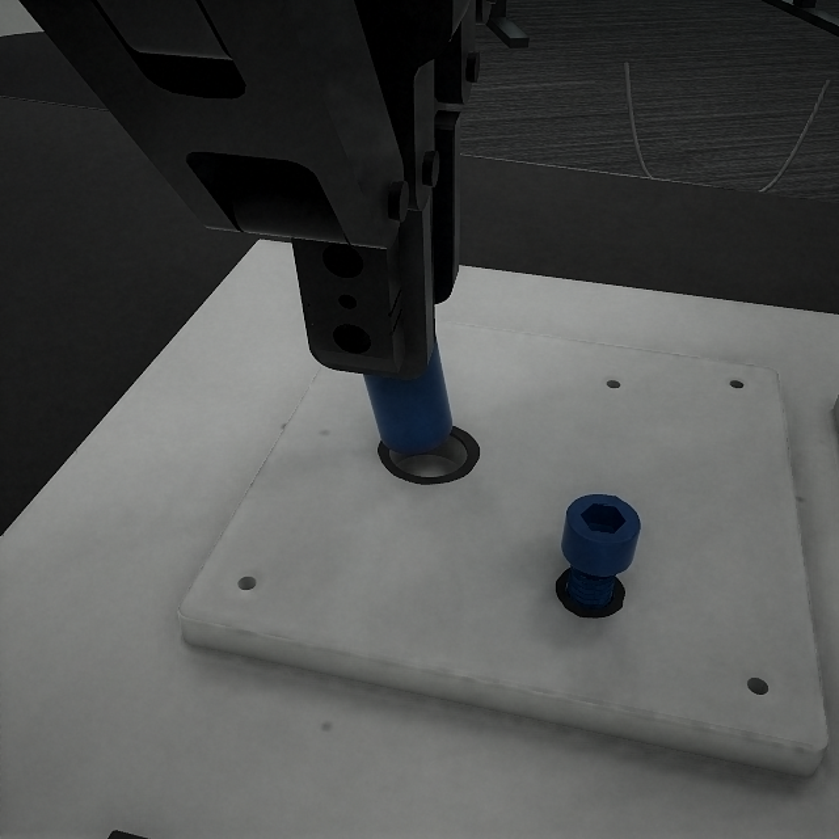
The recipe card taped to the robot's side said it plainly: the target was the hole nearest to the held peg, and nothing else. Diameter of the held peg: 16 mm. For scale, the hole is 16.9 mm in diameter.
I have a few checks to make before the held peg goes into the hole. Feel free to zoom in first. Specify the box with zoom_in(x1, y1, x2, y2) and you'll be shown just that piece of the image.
zoom_in(310, 350, 510, 550)
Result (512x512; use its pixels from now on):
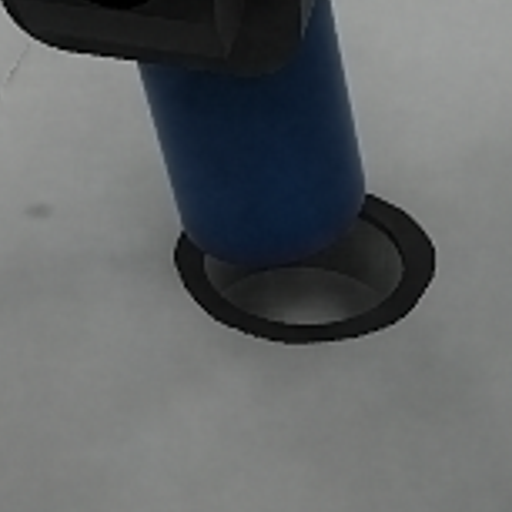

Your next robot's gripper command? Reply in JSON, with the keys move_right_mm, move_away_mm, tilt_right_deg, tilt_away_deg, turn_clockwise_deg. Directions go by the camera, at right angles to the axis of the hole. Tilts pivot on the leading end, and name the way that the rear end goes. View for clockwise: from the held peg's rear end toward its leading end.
{"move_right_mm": 2.8, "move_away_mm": -1.3, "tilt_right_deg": 10, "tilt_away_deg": 8, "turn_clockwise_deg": 0}
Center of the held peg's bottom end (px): [273, 200]
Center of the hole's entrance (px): [303, 258]
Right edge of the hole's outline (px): [404, 261]
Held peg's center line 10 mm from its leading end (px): [253, 115]
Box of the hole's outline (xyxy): [203, 197, 403, 324]
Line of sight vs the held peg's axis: 45°
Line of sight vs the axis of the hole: 51°
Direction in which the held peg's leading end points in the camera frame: [0.16, 0.70, 0.70]
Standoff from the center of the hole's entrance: 5.2 mm
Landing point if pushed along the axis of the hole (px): [271, 248]
